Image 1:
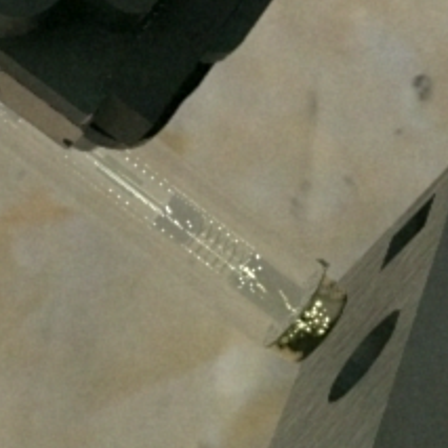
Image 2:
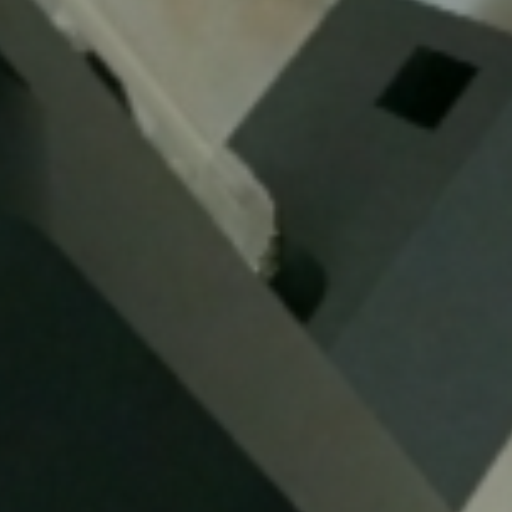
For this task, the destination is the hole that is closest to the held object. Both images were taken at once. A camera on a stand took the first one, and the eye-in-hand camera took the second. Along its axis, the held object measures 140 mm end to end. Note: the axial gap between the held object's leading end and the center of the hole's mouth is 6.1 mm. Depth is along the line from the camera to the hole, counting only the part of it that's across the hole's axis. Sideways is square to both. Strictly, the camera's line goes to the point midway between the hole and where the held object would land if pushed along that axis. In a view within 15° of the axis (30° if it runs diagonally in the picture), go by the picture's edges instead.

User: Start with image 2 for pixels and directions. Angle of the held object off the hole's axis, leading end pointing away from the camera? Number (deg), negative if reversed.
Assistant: 1
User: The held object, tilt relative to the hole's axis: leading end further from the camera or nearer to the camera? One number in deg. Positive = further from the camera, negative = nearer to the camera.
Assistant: 1
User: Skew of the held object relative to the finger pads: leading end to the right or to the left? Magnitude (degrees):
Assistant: Unclear from this view: probably between 11 deg left and 17 deg right. I'd look again from closer, or from another side.
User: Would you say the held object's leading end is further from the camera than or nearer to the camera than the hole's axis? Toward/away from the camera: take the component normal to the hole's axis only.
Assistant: further
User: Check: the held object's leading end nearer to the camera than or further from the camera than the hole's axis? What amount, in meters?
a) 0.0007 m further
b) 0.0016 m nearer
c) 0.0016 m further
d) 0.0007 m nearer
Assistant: c
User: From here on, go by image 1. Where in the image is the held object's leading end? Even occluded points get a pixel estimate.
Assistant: (325, 332)
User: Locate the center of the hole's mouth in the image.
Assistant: (364, 355)
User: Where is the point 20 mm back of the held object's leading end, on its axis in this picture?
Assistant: (211, 245)
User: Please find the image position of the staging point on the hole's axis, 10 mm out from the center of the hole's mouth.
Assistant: (308, 313)
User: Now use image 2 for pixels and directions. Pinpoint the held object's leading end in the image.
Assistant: (246, 258)
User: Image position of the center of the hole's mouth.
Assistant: (270, 294)
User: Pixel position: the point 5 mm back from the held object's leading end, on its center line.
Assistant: (228, 236)
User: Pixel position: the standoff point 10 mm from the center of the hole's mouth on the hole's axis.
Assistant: (235, 250)
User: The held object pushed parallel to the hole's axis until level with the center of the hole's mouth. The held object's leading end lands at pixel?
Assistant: (267, 284)
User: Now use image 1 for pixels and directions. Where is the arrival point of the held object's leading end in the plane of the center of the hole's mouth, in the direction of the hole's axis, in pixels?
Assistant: (359, 358)
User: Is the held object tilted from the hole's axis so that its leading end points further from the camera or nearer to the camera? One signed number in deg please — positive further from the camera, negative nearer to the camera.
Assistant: 1
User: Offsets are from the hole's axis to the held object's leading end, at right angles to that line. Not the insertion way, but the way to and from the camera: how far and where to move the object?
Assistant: 1.5 mm closer to the camera
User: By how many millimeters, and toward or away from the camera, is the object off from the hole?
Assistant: 1.5 mm away from the camera.
